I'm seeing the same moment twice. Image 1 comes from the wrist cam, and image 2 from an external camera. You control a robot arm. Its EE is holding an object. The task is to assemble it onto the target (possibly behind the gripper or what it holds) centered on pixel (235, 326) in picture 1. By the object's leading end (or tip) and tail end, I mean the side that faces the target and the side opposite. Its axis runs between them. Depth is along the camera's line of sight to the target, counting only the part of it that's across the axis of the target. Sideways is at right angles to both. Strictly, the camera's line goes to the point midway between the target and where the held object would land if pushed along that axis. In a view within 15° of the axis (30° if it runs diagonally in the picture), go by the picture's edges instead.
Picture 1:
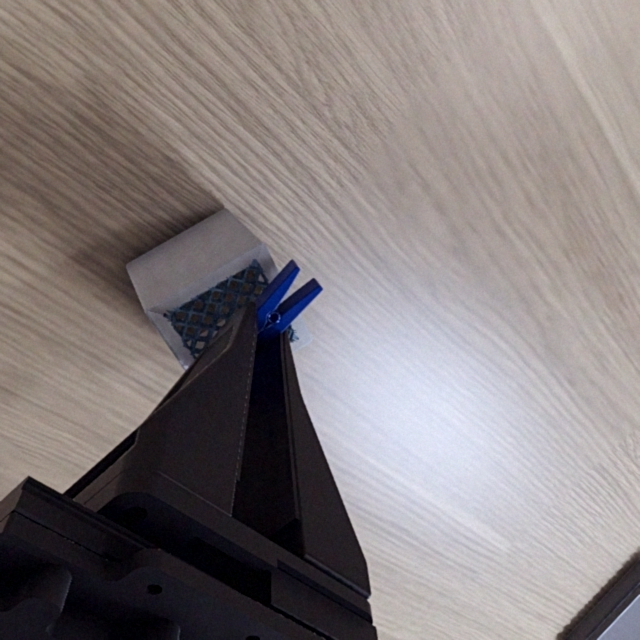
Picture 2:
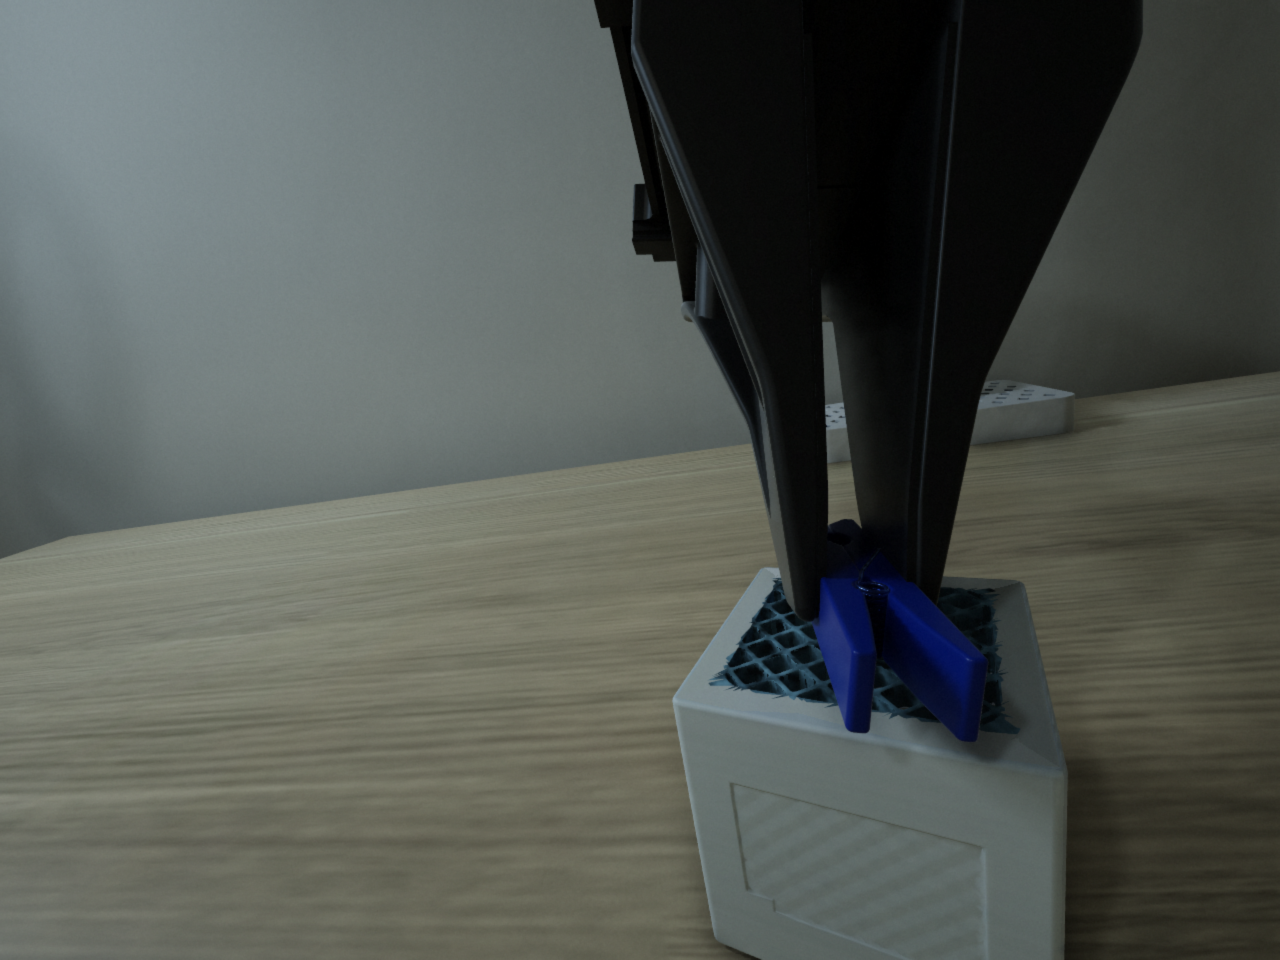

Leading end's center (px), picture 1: (254, 325)
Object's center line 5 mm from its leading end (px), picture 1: (256, 331)
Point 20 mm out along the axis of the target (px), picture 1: (256, 357)
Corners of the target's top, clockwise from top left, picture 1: (142, 311), (263, 239), (315, 340), (208, 407)
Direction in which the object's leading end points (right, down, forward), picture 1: [-0.24, -0.37, 0.90]
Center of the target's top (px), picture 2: (861, 635)
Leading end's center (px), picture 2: (849, 625)
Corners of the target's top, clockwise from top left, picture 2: (760, 565), (1025, 578), (1074, 780), (666, 702)
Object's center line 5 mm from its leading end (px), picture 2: (852, 587)
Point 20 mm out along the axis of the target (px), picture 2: (850, 491)
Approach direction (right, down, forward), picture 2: [0.17, 0.96, 0.24]
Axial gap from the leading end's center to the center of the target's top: 4.1 mm
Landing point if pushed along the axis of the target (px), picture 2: (852, 654)
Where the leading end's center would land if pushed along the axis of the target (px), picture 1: (249, 319)
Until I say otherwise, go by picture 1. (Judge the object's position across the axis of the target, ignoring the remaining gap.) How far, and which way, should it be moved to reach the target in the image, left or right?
4.8 mm left
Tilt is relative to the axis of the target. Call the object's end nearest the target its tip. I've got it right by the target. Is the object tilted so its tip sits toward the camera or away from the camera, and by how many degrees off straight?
Tip away from the camera, 8°
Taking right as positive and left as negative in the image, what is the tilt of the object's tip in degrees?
7°
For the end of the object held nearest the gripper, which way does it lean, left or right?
left
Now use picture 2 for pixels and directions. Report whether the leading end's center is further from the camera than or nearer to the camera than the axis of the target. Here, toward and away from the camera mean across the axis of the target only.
Nearer
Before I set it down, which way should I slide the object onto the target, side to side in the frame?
Right
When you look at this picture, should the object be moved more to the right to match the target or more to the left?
right
